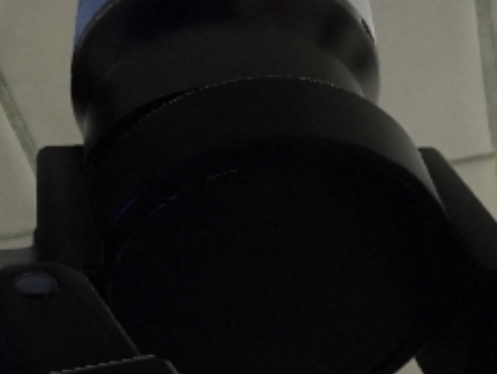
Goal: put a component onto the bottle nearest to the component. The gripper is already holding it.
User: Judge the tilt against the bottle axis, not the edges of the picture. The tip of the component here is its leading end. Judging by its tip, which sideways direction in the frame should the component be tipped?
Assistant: Right

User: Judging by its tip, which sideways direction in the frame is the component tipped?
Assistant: Left

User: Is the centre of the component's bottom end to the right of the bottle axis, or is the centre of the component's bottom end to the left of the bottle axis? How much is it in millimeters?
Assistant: 3.4 mm right

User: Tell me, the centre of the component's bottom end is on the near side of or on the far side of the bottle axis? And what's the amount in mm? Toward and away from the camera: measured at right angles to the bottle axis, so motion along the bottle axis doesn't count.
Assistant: 2.0 mm to the near side

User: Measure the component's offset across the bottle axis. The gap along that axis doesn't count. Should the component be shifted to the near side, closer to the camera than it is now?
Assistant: No

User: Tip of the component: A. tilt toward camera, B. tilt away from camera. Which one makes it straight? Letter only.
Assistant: A

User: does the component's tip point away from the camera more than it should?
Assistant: yes

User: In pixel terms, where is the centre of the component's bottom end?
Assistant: [255, 222]

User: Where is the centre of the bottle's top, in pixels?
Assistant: [227, 197]

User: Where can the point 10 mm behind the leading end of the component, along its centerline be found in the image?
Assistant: [267, 274]

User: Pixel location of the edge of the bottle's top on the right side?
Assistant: [380, 191]

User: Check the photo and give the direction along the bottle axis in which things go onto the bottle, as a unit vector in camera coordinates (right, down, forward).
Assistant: [0.04, -0.69, 0.73]

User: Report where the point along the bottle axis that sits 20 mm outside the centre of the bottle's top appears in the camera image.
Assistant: [231, 316]

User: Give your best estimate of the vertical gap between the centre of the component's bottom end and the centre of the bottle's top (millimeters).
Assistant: 6.5

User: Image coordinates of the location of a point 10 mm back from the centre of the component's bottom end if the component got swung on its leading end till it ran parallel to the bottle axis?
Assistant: [258, 283]

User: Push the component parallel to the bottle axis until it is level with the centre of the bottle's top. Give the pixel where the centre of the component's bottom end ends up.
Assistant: [253, 186]

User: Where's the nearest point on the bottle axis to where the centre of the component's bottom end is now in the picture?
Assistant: [228, 234]
